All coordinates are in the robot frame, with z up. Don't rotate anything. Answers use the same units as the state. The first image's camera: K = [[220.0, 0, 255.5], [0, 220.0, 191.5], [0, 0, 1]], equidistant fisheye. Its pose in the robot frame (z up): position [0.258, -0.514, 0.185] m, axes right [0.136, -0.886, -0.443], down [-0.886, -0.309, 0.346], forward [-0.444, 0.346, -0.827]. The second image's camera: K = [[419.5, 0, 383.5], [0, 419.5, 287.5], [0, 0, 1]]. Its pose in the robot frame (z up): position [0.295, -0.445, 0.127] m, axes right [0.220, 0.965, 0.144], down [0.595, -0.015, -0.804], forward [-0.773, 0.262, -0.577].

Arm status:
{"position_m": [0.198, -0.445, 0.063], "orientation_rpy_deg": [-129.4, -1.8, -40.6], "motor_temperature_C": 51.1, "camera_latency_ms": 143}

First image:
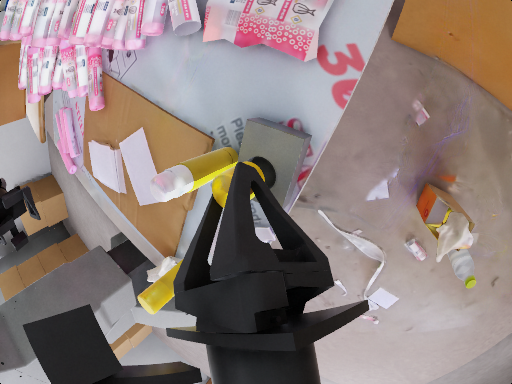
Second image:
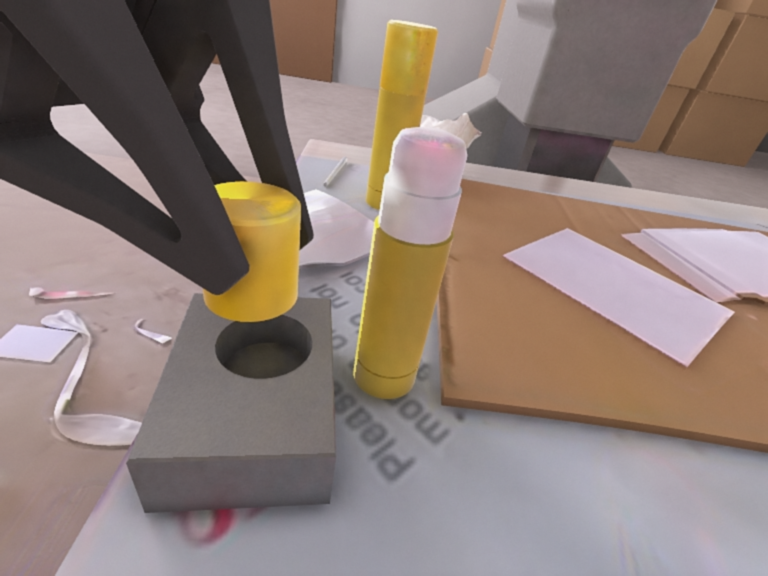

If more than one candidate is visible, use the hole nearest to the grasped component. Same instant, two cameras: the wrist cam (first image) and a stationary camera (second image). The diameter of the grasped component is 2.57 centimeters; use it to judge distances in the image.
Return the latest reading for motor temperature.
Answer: 51.1 C
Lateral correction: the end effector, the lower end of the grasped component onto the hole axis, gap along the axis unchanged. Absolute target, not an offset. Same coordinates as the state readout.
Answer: [0.192, -0.442, 0.063]
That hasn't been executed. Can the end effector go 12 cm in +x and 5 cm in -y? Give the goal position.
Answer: [0.318, -0.495, 0.063]
